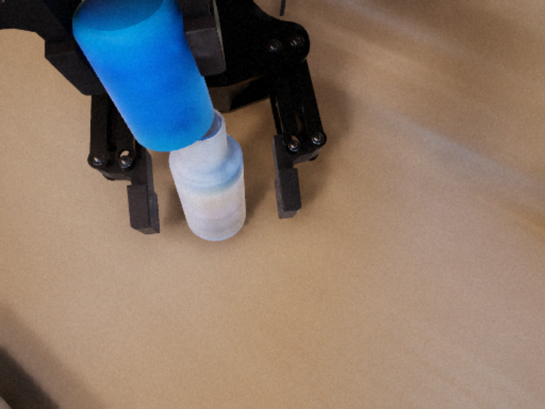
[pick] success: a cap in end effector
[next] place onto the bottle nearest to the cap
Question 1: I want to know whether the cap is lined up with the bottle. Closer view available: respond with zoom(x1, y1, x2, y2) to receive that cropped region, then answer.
zoom(70, 0, 270, 200)
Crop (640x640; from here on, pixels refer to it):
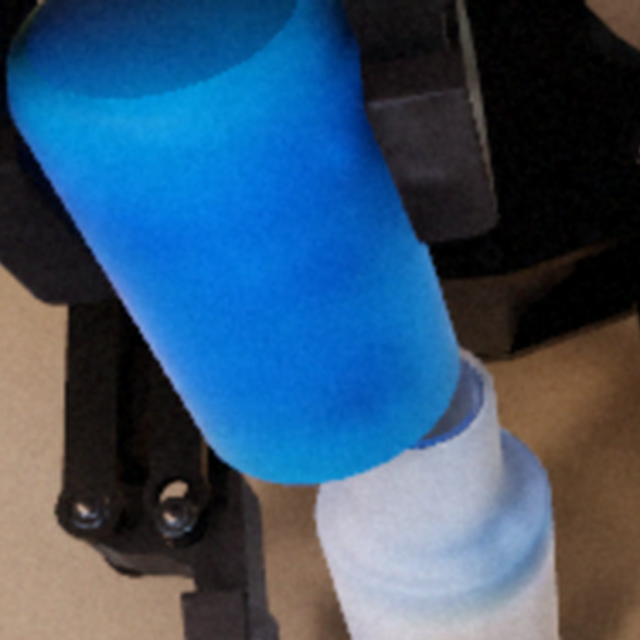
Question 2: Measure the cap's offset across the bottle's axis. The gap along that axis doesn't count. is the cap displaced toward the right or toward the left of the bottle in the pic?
toward the left
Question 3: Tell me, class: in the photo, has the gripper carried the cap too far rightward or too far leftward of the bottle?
It has carried it too far leftward.
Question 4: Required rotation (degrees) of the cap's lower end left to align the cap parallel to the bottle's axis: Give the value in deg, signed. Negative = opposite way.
7.3
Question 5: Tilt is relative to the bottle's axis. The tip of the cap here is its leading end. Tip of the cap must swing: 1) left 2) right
1
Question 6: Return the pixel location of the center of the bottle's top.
(415, 395)
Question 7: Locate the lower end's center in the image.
(329, 380)
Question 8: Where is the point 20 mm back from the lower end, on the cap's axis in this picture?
(253, 211)
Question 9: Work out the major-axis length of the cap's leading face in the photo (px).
268
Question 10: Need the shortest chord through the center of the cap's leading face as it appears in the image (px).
186
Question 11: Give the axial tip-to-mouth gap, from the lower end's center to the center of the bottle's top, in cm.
0.34
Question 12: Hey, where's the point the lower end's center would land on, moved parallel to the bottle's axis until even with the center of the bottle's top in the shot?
(335, 404)
